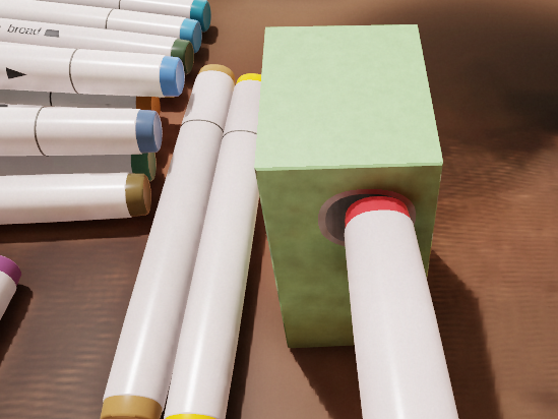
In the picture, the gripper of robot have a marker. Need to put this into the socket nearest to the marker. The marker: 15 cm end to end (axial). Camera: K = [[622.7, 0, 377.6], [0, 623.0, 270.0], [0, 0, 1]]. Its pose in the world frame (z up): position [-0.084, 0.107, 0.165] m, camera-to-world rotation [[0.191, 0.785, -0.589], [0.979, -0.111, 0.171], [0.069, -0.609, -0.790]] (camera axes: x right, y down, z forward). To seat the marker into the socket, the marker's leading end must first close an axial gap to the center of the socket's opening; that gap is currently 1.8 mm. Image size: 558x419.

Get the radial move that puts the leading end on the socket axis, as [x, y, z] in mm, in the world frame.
[-0.2, -1.7, -3.6]
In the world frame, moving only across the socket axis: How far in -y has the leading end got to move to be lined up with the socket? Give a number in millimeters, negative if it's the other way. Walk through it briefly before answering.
Move right ≈ -2.2 mm, along [0.13, 0.99, 0.11]
Move away from the camera ≈ 3.4 mm, along [0.01, 0.11, -0.99]
y: -2.2 × 0.99 + 3.4 × 0.11 = -1.8 mm
Answer: 1.8
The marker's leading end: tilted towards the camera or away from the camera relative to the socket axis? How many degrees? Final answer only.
4° away
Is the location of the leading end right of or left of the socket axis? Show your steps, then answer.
Leading end at [376, 215], socket at [367, 220]
Gap along the axis ≈ 1.8 mm
Pushed straight in, it lands at [375, 209]
Its miss has a component of 9.4 px right
Scale that way ≈ 4.36 px/mm
Offset = 9.4 / 4.36 = 2.2 mm
Answer: Right
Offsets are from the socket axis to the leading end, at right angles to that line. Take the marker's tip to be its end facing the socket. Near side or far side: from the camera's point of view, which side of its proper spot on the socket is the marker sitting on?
Near side
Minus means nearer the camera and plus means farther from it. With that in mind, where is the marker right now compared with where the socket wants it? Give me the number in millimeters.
-3.4 mm
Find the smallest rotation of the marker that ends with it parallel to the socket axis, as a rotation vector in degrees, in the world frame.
[1, 5, -3]
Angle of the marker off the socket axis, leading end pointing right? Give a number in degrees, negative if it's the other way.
-3
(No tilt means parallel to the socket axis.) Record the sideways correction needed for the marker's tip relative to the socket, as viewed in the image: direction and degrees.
Right, 3°
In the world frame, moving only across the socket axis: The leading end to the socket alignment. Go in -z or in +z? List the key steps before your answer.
Move right ≈ -2.2 mm, along [0.13, 0.99, 0.11]
Move away from the camera ≈ 3.4 mm, along [0.01, 0.11, -0.99]
z: -2.2 × 0.11 + 3.4 × -0.99 = -3.6 mm
Answer: -z
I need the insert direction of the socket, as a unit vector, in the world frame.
[-0.99, 0.13, 0.00]
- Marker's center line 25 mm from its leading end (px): [390, 300]
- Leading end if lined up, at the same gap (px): [367, 226]
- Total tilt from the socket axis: 5°
